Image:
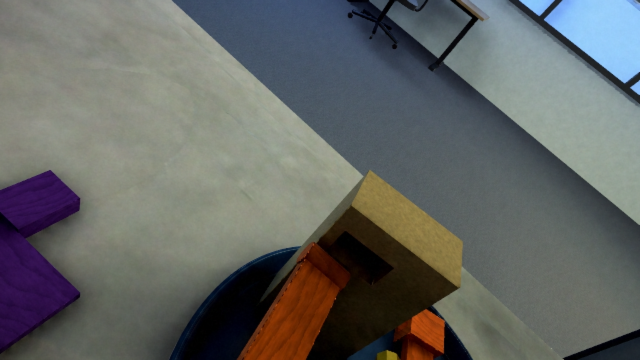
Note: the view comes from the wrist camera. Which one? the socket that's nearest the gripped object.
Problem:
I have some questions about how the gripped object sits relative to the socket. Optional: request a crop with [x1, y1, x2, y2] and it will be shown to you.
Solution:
[210, 130, 440, 360]
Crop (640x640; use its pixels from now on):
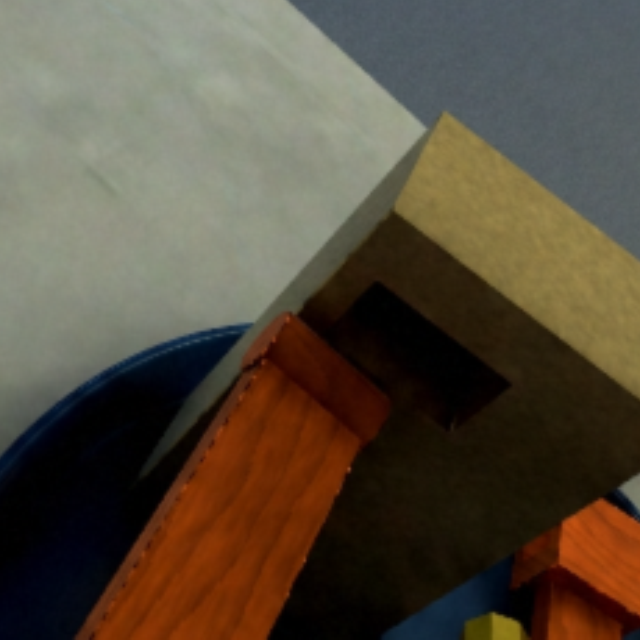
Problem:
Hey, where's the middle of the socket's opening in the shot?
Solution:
[414, 359]
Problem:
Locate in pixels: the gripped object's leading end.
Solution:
[330, 357]
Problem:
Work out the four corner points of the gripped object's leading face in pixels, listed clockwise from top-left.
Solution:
[269, 321], [292, 304], [393, 393], [367, 407]
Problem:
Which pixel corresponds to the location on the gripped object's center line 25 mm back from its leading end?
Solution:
[273, 459]
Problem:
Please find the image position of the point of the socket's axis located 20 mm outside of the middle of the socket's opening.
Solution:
[384, 435]
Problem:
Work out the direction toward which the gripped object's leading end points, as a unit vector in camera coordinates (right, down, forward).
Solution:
[0.42, -0.56, 0.72]
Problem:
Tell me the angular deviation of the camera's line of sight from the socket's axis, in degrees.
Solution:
44.2
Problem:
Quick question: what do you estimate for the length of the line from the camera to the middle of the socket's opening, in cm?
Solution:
19.4 cm
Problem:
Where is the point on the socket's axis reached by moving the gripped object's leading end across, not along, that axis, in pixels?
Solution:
[411, 366]
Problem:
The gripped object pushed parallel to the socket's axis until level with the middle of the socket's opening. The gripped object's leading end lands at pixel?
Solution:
[334, 349]
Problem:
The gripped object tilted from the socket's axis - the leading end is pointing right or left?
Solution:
right
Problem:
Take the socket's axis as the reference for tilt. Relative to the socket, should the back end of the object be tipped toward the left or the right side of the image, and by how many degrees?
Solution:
Toward the right side, 2.3 degrees
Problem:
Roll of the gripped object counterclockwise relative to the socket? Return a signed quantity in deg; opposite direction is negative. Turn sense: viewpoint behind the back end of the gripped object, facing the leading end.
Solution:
-6.3
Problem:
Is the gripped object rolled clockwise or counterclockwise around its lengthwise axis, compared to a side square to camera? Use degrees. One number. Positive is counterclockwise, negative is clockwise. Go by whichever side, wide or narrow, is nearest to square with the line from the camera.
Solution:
-18.0
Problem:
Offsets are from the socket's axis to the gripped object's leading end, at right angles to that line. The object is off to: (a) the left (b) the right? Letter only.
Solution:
a
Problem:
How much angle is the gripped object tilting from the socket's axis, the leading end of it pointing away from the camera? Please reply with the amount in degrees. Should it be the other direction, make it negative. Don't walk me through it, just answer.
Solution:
-7.6
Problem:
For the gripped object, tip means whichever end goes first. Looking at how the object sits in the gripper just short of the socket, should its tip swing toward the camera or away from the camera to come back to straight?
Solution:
Its tip should swing 7.6° away from the camera.
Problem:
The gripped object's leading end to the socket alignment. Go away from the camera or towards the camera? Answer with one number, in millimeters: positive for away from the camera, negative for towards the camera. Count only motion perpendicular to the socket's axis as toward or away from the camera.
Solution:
-7.1
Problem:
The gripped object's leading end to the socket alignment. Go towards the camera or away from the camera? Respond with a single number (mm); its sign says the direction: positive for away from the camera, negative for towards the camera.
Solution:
-7.1
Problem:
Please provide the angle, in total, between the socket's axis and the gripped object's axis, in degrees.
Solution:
7.9
